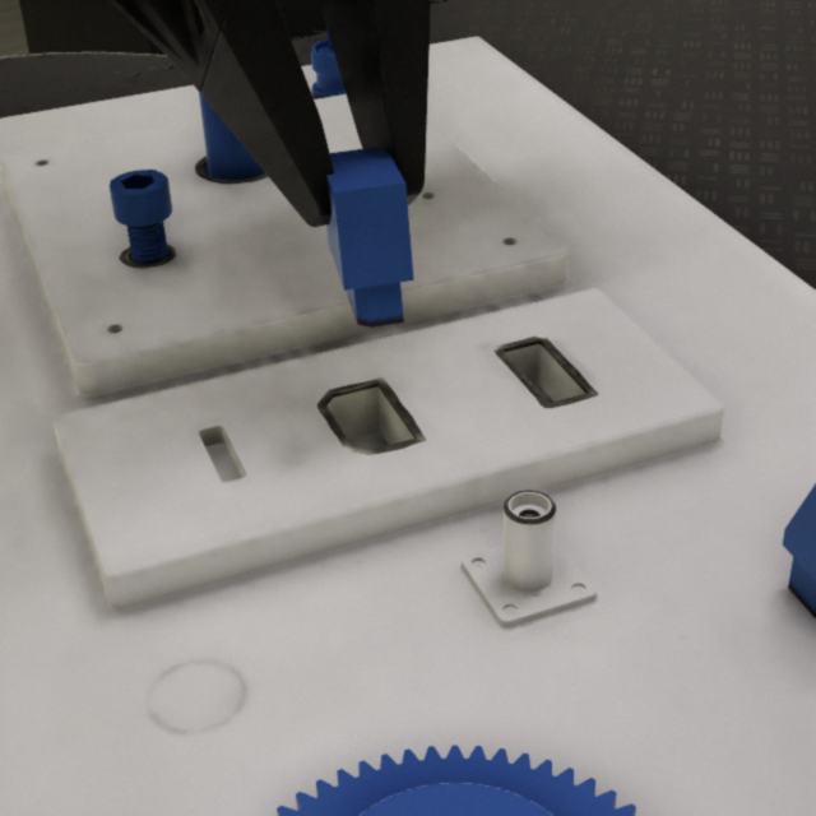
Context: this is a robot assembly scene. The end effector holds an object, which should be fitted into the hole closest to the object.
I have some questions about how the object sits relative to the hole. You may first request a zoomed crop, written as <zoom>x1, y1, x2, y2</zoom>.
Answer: <zoom>140, 0, 580, 440</zoom>
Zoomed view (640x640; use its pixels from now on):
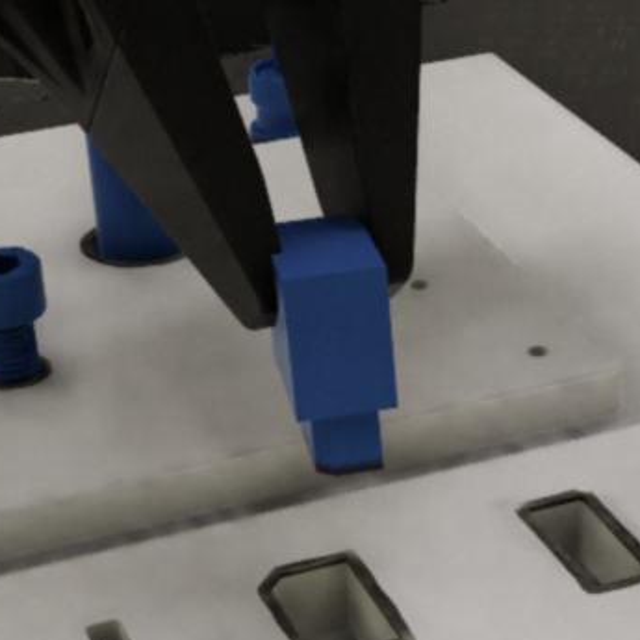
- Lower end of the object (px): (340, 446)
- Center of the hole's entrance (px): (331, 607)
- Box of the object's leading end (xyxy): [302, 417, 383, 476]
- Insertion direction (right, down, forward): [0.03, 0.82, 0.57]
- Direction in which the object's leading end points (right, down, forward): [0.08, 0.88, 0.48]
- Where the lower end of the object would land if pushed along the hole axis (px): (347, 586)
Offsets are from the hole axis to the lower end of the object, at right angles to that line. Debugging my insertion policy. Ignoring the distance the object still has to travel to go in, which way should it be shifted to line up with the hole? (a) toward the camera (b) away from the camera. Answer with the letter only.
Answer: a
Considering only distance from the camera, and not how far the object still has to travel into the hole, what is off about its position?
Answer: It is too far from the camera
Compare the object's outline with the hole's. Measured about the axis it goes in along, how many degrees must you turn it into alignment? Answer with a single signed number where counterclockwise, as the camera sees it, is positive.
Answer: +11.3 degrees
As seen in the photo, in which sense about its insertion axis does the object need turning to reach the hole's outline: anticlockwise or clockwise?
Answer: anticlockwise
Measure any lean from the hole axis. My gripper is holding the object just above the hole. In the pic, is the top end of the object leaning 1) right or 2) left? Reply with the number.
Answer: 2
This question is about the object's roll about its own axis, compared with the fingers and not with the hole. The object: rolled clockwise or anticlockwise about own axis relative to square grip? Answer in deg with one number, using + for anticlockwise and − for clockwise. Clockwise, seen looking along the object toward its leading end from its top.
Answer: -12.4
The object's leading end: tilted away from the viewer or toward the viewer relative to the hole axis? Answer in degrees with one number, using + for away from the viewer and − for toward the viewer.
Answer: -6.3
